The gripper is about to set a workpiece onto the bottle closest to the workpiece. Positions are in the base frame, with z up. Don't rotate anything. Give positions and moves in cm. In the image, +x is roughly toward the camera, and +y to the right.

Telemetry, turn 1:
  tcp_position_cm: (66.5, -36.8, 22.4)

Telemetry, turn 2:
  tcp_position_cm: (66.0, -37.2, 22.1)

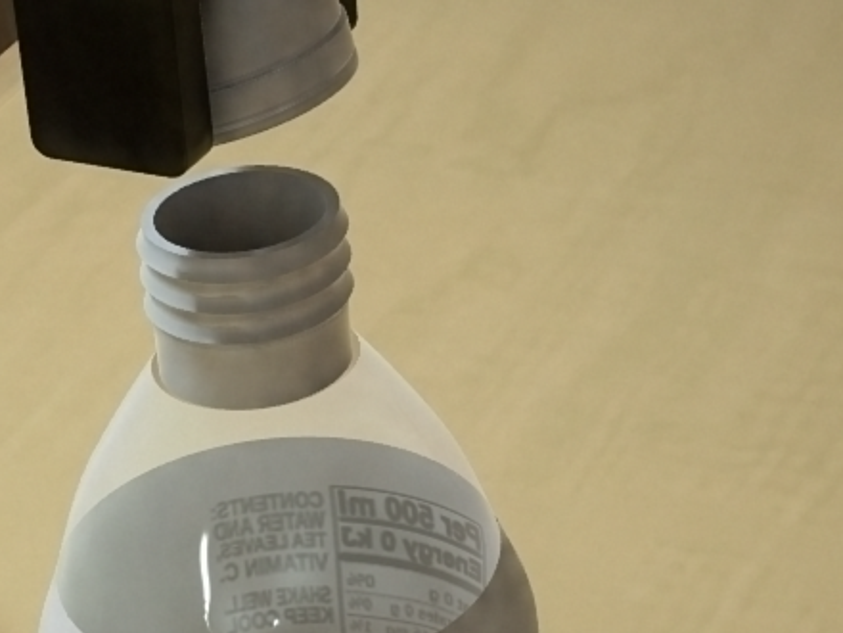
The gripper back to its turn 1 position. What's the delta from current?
(0.5, 0.4, 0.3)

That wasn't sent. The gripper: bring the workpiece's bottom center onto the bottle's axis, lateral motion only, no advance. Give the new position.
(66.0, -37.2, 22.1)

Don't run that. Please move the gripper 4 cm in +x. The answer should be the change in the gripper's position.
(4.0, 0.0, 0.0)
